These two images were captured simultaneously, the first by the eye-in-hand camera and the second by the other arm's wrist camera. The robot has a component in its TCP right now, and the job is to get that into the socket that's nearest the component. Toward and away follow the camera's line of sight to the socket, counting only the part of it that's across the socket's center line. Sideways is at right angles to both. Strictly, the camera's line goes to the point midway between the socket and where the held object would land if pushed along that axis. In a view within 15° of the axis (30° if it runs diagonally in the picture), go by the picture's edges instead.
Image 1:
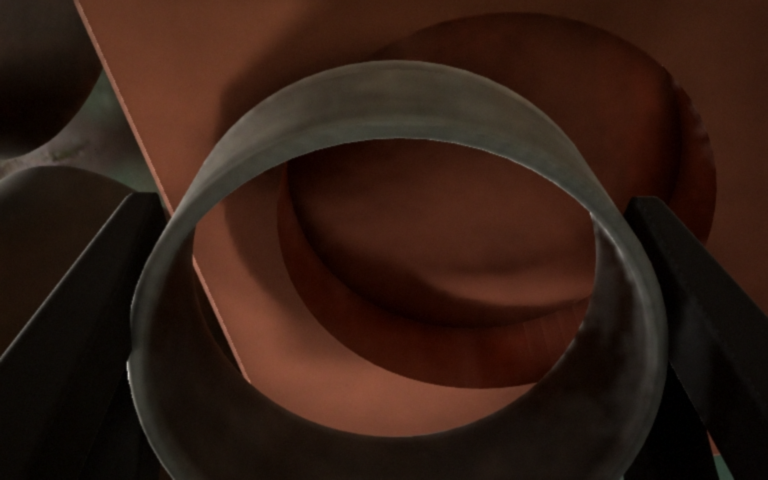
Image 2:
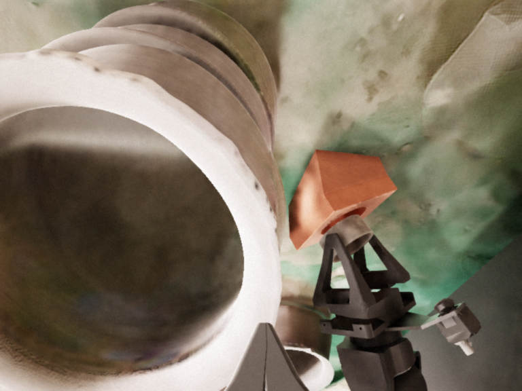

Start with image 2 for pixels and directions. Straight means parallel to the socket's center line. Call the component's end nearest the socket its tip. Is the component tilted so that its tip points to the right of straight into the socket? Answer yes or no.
no

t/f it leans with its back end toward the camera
true

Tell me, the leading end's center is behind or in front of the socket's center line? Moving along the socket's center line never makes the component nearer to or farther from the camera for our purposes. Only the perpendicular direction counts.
in front

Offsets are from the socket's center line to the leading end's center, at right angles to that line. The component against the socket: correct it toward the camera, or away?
away

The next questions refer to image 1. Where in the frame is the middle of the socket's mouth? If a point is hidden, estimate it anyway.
(494, 227)

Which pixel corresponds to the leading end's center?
(394, 272)

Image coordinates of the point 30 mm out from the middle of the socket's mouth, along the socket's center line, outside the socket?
(526, 368)

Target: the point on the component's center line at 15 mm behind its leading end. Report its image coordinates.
(396, 329)

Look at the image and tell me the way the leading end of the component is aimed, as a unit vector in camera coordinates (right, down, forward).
[0.00, -0.42, 0.91]

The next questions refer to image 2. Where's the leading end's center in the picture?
(339, 230)

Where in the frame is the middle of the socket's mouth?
(343, 221)

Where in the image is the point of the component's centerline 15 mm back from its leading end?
(347, 240)

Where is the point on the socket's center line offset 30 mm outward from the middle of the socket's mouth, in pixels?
(357, 242)

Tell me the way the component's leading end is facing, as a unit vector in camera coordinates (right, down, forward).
[-0.49, -0.73, 0.48]

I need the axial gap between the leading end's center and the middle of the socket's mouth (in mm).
8.8

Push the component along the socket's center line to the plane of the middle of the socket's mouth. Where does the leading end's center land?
(335, 223)

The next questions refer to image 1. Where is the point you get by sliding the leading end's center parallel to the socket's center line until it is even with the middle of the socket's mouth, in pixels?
(393, 236)
